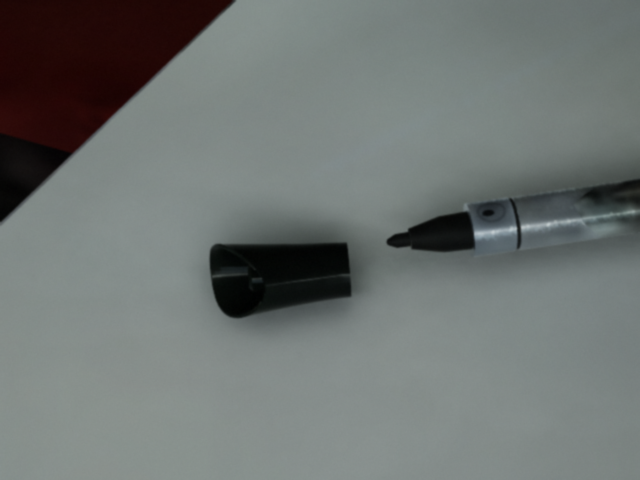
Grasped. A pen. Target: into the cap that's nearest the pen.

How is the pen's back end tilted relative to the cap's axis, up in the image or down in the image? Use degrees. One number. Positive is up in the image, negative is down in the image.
4

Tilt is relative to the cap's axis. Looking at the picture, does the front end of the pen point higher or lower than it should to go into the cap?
lower

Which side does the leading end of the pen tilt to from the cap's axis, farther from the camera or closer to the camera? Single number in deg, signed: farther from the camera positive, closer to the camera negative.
-3
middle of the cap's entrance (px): (348, 269)
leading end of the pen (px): (386, 242)
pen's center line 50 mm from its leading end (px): (558, 217)
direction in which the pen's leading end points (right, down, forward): [-0.99, 0.14, -0.06]
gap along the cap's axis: 11.2 mm
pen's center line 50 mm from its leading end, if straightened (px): (562, 229)
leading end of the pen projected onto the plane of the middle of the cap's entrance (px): (346, 245)
